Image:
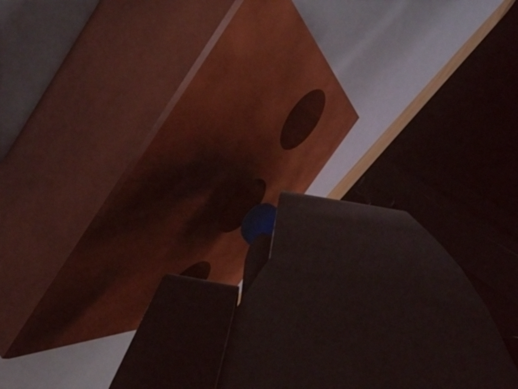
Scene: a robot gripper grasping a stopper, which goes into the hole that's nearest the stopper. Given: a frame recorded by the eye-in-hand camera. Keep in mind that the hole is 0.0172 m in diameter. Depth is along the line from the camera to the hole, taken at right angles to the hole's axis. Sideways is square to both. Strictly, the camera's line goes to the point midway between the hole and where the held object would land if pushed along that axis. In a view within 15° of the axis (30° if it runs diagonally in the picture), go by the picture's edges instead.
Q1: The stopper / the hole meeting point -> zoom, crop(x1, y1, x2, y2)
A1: crop(200, 150, 320, 270)
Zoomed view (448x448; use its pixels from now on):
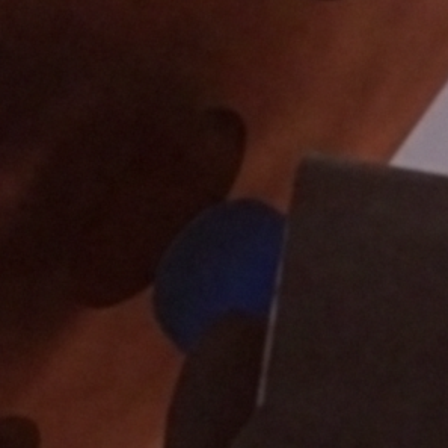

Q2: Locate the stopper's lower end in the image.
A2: (208, 262)

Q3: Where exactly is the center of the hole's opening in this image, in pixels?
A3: (160, 210)

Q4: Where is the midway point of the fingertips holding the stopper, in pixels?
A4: (354, 328)

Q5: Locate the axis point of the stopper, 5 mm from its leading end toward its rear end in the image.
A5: (256, 301)

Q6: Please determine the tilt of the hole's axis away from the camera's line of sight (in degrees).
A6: 65

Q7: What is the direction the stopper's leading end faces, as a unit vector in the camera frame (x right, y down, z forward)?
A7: [-0.65, -0.49, 0.58]

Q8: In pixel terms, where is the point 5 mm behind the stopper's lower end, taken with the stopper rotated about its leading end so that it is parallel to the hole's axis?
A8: (261, 306)

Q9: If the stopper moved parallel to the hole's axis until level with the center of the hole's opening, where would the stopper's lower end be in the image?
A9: (162, 223)

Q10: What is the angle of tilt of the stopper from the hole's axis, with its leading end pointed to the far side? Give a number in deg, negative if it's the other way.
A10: 11

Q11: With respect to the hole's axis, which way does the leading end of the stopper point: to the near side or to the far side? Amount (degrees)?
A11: 11° to the far side

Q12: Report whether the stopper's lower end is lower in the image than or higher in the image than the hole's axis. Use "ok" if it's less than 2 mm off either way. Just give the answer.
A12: ok

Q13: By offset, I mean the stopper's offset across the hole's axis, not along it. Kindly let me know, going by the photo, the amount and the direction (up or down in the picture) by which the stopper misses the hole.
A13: Down, 1 mm

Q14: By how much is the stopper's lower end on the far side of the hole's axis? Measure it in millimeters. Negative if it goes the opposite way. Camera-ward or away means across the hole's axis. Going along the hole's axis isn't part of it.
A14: 2

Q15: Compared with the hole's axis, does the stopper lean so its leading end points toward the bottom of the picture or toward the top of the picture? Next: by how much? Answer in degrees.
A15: 1° down

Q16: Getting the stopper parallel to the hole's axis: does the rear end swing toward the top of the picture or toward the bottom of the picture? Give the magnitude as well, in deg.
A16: 1° down
